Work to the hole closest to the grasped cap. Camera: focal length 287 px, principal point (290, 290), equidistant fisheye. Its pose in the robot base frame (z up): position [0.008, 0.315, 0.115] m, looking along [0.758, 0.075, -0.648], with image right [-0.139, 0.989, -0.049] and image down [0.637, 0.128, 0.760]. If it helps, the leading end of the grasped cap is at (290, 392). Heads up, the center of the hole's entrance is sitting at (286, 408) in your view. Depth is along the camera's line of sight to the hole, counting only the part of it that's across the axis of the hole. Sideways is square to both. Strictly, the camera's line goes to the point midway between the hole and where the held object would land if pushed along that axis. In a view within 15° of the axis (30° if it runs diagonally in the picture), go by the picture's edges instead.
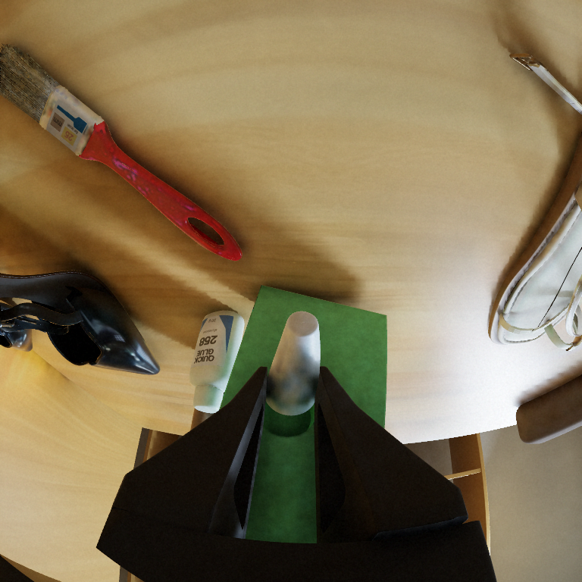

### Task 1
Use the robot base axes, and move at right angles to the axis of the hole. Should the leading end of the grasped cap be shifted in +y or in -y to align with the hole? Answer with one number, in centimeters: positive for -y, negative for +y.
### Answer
0.03
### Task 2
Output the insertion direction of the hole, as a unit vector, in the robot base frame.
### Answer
[1.00, 0.00, 0.00]
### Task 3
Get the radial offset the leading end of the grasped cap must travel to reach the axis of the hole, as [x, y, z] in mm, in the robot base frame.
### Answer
[0.0, -0.3, 4.7]
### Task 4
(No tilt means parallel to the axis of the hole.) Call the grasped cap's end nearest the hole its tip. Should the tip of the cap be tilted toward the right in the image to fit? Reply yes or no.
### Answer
no
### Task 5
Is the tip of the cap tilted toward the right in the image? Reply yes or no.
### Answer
yes
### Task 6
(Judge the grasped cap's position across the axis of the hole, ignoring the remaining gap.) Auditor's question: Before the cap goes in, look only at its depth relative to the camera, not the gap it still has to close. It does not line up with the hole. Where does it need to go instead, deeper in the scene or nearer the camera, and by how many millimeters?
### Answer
Nearer the camera, 4.5 mm
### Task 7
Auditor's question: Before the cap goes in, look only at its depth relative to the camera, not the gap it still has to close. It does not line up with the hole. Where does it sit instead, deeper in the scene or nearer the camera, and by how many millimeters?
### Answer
Deeper in the scene, 4.5 mm
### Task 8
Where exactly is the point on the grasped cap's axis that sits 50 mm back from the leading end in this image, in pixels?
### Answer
(300, 334)
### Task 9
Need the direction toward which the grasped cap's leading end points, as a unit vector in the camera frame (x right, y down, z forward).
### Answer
[-0.07, 0.65, 0.76]
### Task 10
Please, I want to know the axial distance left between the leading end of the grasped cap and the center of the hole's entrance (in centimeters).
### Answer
0.97 cm
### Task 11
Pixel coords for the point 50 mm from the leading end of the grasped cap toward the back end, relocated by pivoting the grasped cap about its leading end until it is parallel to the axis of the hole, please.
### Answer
(313, 336)
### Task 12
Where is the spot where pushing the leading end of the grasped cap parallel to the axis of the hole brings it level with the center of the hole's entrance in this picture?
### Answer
(287, 399)
